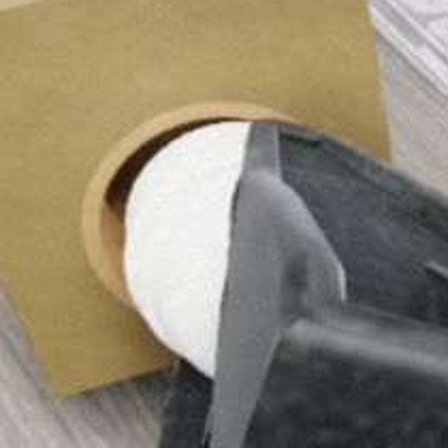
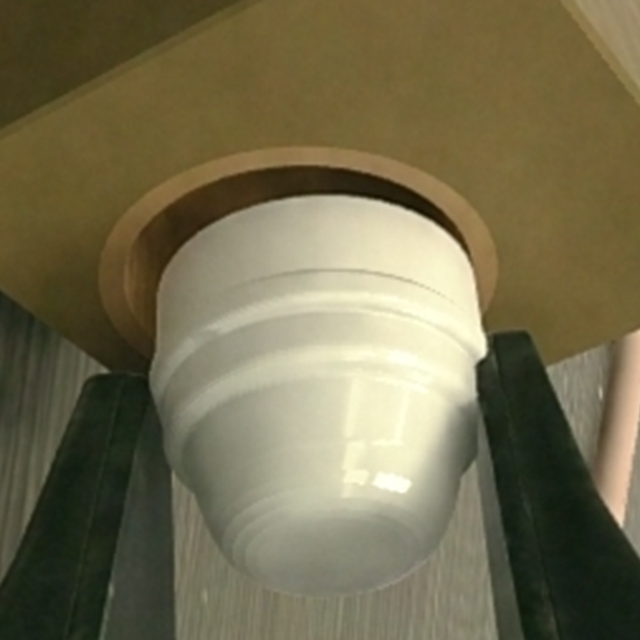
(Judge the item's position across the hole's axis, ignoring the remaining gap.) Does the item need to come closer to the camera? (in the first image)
No.
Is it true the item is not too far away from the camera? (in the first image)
Yes
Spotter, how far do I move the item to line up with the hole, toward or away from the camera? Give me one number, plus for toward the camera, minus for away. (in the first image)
-0.6 mm
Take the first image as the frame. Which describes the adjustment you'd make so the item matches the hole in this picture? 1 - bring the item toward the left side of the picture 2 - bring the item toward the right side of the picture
1
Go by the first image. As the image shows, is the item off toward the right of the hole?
Yes
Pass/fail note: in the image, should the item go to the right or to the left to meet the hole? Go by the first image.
To the left
